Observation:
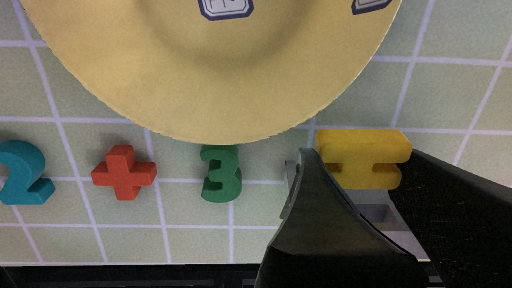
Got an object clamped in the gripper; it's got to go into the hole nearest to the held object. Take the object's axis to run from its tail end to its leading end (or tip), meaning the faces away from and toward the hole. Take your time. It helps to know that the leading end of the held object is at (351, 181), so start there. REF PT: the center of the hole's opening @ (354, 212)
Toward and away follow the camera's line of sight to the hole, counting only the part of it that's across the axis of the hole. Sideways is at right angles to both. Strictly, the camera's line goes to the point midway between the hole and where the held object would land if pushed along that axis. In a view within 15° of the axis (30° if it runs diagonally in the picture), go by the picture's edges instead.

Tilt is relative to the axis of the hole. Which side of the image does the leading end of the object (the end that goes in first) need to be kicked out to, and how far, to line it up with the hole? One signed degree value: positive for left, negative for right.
-3°
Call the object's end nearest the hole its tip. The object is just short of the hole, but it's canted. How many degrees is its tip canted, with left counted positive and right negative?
+3°
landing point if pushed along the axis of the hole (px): (345, 214)
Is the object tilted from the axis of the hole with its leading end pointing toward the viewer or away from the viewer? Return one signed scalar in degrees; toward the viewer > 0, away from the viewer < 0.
-4
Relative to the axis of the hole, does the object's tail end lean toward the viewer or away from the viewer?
toward
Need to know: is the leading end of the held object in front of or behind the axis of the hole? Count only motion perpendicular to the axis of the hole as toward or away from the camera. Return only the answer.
in front
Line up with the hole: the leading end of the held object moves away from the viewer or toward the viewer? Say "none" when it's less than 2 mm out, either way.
away
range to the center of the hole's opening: 13.3 cm
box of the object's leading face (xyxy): [310, 172, 397, 190]
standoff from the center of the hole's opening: 19 mm
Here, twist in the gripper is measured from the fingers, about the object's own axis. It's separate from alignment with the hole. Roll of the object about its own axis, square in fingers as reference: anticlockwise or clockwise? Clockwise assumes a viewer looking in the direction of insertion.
clockwise
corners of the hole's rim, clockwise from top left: (313, 203), (387, 204), (399, 222), (318, 222)
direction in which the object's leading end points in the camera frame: [0.01, 0.84, 0.55]
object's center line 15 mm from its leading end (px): (359, 151)
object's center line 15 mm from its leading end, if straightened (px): (357, 150)
